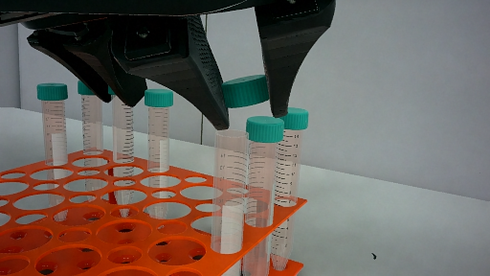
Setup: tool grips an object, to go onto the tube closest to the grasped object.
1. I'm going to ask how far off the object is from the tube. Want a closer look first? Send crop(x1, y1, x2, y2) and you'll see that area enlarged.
crop(190, 60, 310, 180)
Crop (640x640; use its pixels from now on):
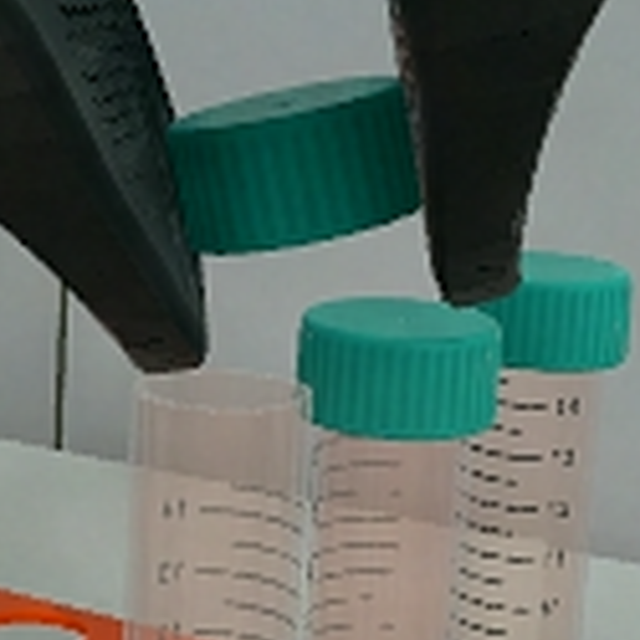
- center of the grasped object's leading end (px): [309, 222]
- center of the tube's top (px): [222, 388]
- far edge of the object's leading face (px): [308, 202]
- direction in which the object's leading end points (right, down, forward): [0.20, 0.95, 0.24]
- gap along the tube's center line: 18 mm
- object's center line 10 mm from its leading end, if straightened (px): [315, 105]
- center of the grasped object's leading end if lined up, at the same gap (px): [230, 196]
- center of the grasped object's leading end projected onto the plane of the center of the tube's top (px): [299, 424]
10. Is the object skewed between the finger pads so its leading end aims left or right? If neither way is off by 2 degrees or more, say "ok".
ok
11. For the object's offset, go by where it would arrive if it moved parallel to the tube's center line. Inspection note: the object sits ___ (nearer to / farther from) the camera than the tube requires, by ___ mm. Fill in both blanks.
Nearer to, 12 mm
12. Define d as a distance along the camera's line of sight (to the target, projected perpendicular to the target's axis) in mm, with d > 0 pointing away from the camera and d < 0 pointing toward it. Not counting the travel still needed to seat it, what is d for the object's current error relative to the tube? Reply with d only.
-12
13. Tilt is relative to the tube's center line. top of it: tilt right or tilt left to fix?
right
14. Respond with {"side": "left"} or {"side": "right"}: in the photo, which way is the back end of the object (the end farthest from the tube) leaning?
{"side": "left"}
